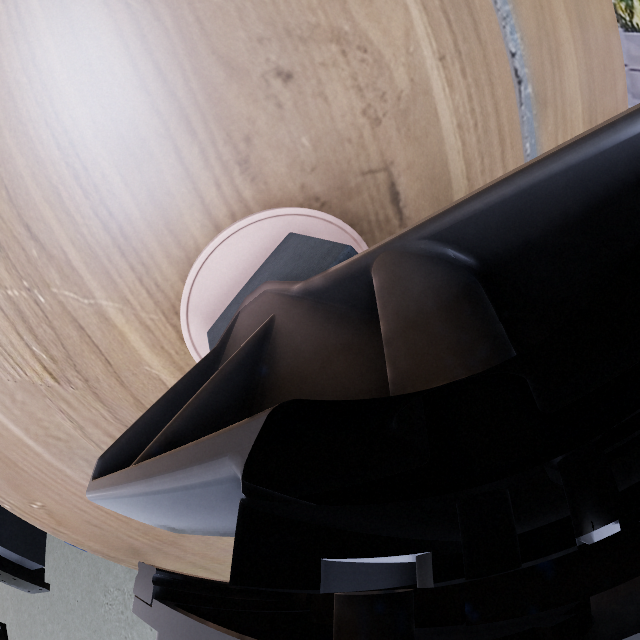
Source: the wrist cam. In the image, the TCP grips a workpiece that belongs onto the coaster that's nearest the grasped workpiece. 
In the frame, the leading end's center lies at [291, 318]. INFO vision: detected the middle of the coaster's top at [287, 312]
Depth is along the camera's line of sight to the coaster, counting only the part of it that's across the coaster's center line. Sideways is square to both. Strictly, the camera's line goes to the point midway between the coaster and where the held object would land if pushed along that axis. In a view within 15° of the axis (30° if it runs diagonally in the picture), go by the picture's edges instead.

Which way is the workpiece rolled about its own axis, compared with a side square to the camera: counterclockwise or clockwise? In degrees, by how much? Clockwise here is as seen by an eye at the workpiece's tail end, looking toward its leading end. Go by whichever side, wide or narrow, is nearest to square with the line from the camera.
7° counterclockwise
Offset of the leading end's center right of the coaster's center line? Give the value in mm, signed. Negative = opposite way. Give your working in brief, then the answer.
Leading end at [291, 318], coaster at [287, 312]
Gap along the axis ≈ 7.2 mm
Pushed straight on, it lands at [287, 310]
Its miss has a component of 1.0 px right
Scale that way ≈ 2.22 px/mm
Offset = 1.0 / 2.22 = 0.5 mm
So: 0.5
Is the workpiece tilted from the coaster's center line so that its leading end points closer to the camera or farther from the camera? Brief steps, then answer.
If it were straight, the workpiece would be seen about 35° from end-on
It's seen about 26° from end-on
Its tail end leans 35 - 26 = 9° closer to the camera, so its leading end points farther from the camera
So: Farther
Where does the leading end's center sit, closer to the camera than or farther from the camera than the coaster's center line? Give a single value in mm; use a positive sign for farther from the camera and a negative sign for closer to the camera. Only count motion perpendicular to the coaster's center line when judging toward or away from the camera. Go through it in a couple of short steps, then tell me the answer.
Leading end at [291, 318], coaster at [287, 312]
Gap along the axis ≈ 7.2 mm
Pushed straight on, it lands at [287, 310]
Its miss has a component of 1.5 px closer to the camera
Scale that way ≈ 1.86 px/mm
Offset = 1.5 / 1.86 = 0.8 mm
So: -0.8
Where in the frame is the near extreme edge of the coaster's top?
[235, 230]
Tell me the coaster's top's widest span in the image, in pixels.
194
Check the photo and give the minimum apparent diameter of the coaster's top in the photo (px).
165
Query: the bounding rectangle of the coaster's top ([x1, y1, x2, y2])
[187, 213, 373, 388]
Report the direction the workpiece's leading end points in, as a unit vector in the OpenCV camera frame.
[-0.38, -0.32, 0.87]
